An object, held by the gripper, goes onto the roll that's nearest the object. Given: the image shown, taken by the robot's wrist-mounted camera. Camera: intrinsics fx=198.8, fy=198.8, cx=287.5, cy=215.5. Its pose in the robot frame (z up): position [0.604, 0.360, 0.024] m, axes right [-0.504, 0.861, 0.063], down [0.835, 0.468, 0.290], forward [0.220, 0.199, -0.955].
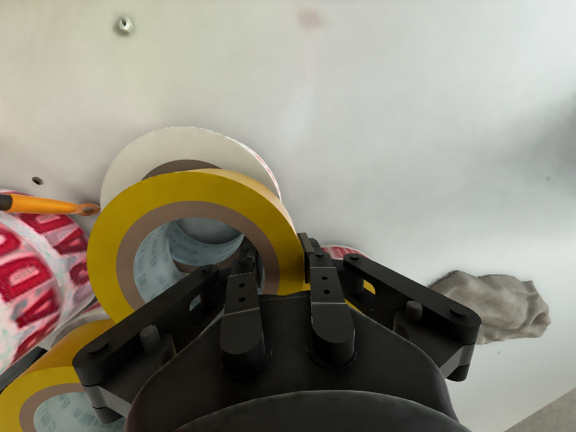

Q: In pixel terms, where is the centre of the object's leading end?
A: [218, 248]
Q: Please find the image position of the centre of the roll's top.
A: [195, 222]
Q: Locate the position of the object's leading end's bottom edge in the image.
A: [225, 313]
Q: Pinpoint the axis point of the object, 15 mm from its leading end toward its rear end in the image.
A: [213, 257]
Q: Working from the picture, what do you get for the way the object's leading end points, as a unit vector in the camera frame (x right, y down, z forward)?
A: [-0.08, -0.27, 0.96]
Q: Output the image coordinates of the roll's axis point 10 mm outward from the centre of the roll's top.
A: [190, 226]
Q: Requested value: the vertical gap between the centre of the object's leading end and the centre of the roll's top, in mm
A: 1.9
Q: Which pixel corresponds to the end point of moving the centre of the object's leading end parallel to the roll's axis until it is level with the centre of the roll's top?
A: [219, 247]
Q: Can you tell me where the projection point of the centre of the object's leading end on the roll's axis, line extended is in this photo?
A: [194, 222]
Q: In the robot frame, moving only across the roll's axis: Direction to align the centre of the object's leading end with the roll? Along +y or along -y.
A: -y
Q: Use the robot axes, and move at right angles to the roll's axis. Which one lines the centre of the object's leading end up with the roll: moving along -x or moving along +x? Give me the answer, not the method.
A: -x
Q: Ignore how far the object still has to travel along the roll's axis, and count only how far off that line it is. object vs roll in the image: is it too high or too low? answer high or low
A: low
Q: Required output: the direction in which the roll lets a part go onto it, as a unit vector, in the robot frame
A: [0.00, 0.00, -1.00]
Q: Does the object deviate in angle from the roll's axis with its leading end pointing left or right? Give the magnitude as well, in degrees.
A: 1° left
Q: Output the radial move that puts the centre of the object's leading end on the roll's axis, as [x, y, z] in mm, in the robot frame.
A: [-11.3, -25.6, 0.0]
